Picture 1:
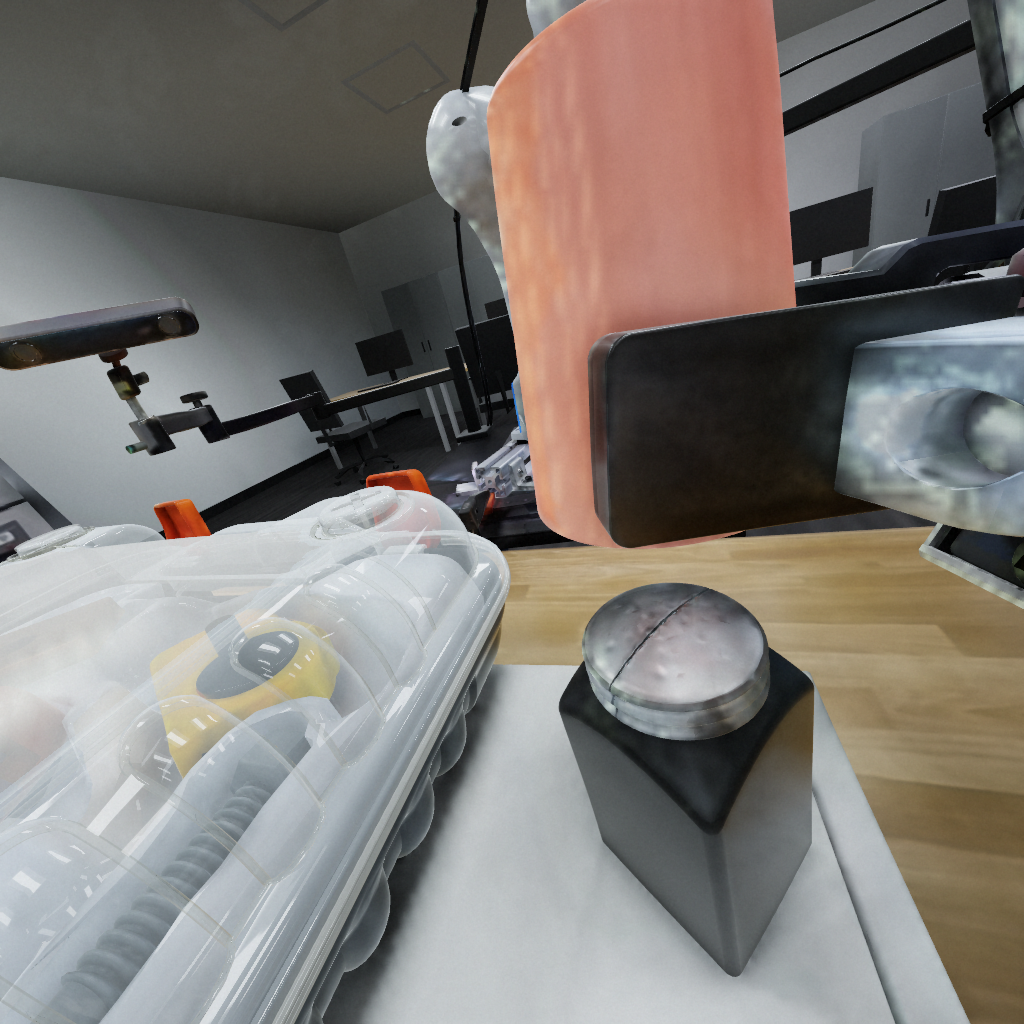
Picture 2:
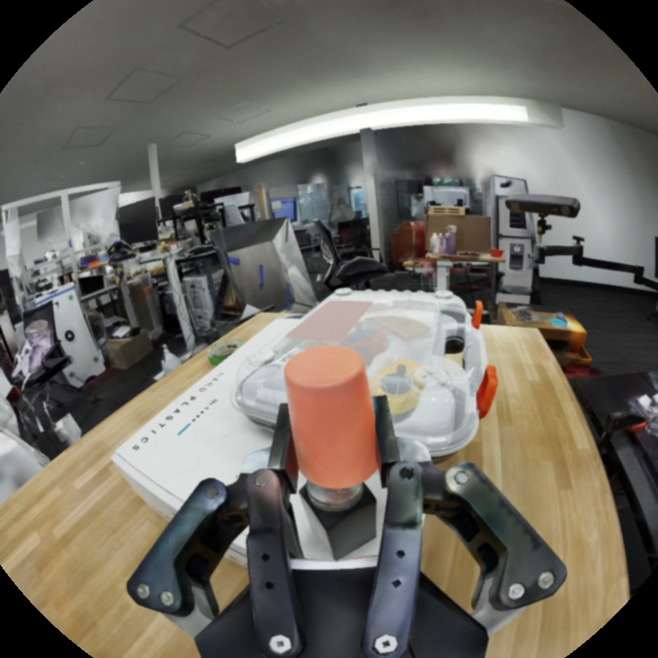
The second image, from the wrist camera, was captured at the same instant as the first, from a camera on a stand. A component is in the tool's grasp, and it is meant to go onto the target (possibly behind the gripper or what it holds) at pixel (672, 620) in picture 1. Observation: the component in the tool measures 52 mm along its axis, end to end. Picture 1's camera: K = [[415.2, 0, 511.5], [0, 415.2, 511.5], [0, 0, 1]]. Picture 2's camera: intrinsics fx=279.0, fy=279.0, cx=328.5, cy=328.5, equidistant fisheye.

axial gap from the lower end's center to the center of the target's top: 24 mm
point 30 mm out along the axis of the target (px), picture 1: x=654, y=461
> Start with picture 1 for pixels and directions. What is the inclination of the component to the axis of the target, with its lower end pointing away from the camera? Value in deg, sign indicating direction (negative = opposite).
1
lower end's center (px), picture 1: x=658, y=484
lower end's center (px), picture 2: x=338, y=455
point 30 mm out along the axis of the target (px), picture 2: x=326, y=444
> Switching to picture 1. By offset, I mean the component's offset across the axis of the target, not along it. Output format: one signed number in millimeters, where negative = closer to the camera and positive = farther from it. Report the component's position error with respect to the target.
5
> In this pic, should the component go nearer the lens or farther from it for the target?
Nearer
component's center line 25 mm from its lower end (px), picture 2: x=332, y=417
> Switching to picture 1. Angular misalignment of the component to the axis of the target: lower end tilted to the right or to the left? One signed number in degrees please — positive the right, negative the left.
0
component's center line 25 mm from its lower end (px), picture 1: x=641, y=322
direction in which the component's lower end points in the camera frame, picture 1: [0.25, 0.87, 0.42]
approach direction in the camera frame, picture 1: [0.24, 0.89, 0.40]
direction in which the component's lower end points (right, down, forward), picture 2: [0.13, 0.91, 0.39]
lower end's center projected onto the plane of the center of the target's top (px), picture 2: x=342, y=483
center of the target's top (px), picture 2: x=333, y=480
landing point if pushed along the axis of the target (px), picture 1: x=671, y=600
